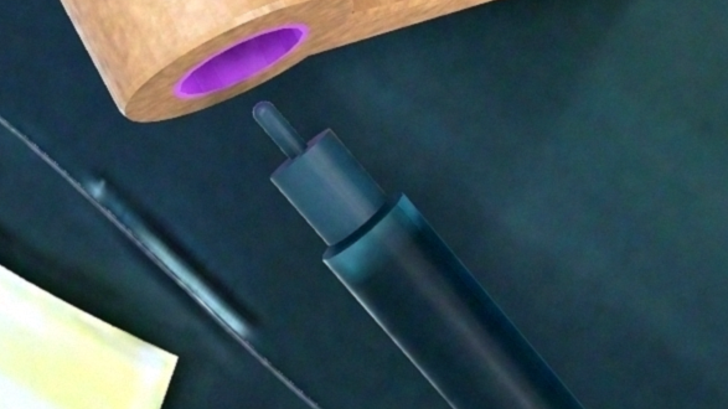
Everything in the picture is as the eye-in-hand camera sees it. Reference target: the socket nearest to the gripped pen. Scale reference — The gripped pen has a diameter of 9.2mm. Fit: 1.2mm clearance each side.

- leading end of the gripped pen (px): [256, 103]
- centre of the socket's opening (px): [242, 61]
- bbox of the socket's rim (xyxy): [180, 28, 302, 93]
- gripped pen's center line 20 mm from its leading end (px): [405, 276]
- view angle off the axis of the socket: 76°
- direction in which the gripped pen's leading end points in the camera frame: [-0.61, -0.75, -0.26]
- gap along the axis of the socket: 4.3 mm
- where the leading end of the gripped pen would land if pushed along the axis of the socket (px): [233, 59]
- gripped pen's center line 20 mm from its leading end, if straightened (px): [367, 308]
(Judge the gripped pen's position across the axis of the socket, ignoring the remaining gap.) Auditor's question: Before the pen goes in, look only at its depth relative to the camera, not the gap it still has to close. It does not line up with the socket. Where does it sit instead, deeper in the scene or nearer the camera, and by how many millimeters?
Nearer the camera, 2.0 mm
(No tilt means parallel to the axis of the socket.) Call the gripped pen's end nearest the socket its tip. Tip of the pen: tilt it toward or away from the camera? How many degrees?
Away, 14°
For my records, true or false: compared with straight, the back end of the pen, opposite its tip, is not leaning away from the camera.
False
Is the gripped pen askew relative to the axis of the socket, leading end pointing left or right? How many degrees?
13° left
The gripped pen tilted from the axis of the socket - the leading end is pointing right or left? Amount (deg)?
13° left
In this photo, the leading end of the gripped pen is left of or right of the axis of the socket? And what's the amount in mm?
0.6 mm left
